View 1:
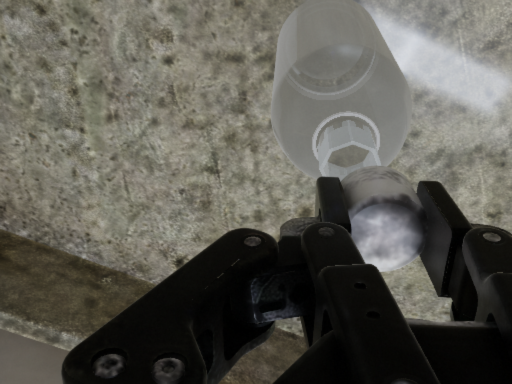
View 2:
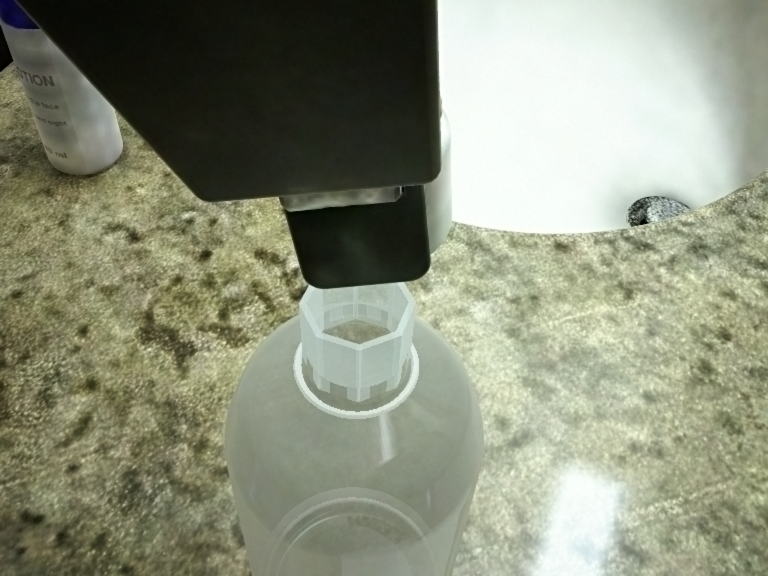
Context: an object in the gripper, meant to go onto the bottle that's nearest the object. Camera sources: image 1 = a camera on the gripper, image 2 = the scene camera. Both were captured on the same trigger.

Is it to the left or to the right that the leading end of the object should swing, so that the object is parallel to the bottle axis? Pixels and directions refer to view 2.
left
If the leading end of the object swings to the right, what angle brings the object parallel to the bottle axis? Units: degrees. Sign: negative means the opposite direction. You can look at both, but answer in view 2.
-6
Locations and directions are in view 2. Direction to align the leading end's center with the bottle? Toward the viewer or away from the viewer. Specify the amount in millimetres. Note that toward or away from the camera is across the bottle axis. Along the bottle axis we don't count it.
toward, 6.4 mm
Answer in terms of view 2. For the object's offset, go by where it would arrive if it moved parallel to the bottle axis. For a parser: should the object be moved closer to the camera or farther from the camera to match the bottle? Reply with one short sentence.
It should be moved closer to the camera.
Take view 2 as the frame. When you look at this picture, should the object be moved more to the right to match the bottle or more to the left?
left
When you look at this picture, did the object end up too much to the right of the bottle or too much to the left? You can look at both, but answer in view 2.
right
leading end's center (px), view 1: (373, 203)
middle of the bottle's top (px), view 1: (350, 169)
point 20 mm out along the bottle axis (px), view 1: (356, 197)
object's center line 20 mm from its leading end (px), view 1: (382, 233)
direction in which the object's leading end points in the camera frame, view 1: [0.06, -0.43, 0.90]
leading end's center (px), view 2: (376, 216)
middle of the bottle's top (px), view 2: (357, 302)
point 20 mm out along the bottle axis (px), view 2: (357, 233)
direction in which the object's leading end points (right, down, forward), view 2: [0.08, 0.64, 0.76]
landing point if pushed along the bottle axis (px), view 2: (374, 278)
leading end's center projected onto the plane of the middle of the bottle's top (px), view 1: (367, 177)
